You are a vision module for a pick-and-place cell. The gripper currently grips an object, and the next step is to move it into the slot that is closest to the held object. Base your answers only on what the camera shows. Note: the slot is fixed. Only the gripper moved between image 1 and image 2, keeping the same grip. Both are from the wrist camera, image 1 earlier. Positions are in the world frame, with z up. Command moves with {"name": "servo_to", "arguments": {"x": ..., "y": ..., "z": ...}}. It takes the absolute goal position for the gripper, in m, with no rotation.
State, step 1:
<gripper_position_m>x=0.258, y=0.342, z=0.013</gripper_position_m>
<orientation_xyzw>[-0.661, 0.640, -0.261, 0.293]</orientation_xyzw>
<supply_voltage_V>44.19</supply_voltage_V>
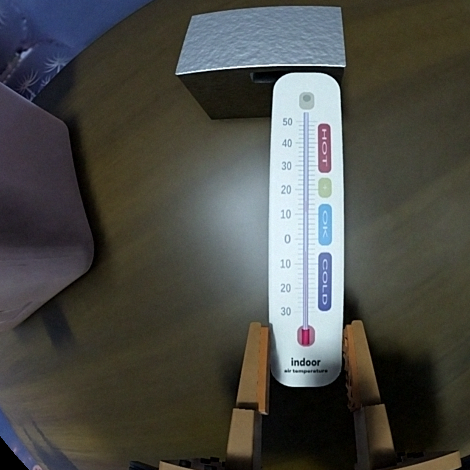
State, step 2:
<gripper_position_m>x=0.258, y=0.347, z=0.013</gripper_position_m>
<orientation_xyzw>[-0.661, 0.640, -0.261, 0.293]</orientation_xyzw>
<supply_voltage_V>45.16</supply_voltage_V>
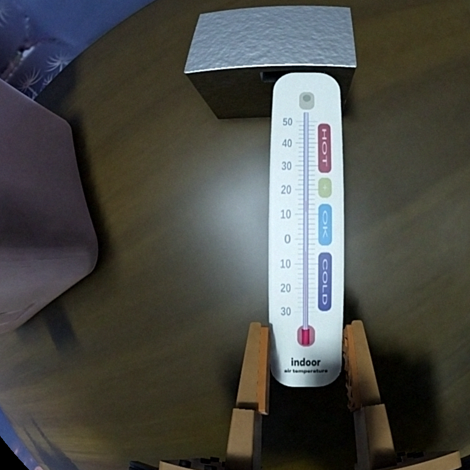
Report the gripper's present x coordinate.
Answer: 0.258
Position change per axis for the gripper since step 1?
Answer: x=0.000, y=0.005, z=0.000
